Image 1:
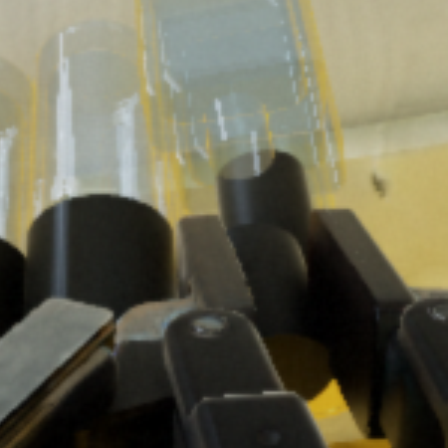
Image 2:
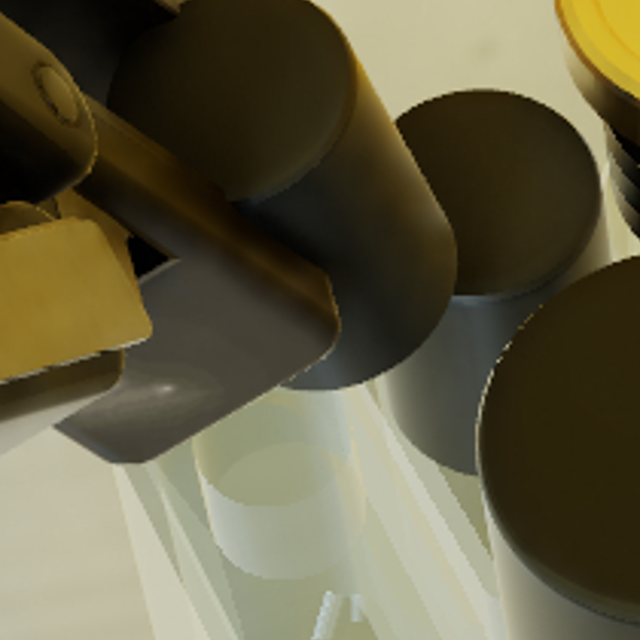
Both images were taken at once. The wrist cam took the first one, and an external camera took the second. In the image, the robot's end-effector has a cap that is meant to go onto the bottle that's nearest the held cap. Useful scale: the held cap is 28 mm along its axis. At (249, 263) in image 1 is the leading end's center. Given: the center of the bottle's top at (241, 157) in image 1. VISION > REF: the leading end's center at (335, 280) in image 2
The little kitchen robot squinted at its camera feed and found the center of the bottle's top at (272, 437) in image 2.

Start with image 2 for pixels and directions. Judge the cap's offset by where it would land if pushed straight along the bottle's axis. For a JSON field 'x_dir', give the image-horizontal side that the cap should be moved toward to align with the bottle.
left
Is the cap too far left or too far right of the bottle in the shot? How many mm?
Right, 7.1 mm
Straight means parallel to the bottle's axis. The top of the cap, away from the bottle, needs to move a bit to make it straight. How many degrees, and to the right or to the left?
10.7° to the right
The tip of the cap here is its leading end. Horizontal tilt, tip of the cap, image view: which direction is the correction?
Left
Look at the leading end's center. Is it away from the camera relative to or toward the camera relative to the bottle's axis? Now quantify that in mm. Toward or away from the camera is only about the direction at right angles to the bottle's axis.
Away, 0.4 mm
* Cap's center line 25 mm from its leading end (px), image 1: (274, 364)
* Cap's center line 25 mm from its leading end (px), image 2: (236, 110)
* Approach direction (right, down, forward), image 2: [0.10, 0.52, 0.85]
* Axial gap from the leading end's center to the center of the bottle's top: 20.1 mm
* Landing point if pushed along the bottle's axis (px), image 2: (361, 414)
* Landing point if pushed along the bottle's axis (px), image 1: (237, 182)
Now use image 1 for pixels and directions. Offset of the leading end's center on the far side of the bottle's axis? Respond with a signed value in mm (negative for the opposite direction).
+7.0
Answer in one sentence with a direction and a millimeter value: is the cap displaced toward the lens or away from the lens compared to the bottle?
It is displaced 7.0 mm away from the lens.
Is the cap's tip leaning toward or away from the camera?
It's leaning away from the camera.
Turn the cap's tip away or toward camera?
toward
